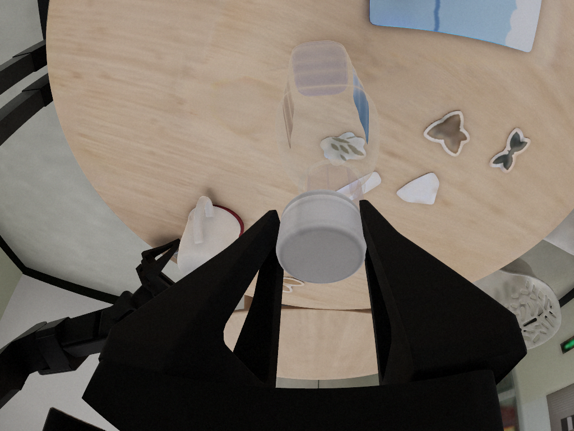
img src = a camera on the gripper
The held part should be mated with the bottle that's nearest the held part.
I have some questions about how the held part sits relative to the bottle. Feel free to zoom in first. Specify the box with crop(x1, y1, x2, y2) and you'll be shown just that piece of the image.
crop(250, 160, 410, 320)
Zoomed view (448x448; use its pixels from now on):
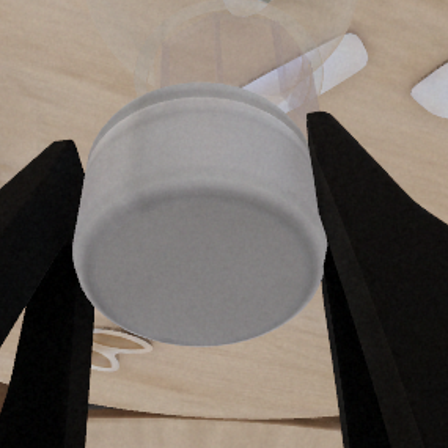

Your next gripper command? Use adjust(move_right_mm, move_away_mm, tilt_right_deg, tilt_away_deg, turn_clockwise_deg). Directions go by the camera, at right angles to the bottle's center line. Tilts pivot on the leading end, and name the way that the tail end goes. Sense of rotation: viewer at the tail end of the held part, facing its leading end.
adjust(5.5, 4.2, 0, 7, 0)

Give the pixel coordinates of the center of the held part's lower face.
(200, 165)

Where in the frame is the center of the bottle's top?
(236, 146)

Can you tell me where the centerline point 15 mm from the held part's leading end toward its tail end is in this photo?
(200, 240)

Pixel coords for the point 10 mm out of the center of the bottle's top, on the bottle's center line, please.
(239, 196)

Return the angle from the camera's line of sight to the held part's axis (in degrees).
40

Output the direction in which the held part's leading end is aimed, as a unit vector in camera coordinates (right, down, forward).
[0.09, -0.64, 0.76]

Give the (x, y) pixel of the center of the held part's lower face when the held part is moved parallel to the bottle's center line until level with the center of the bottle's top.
(199, 128)

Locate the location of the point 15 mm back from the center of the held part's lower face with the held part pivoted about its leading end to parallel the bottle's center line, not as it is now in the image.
(201, 249)
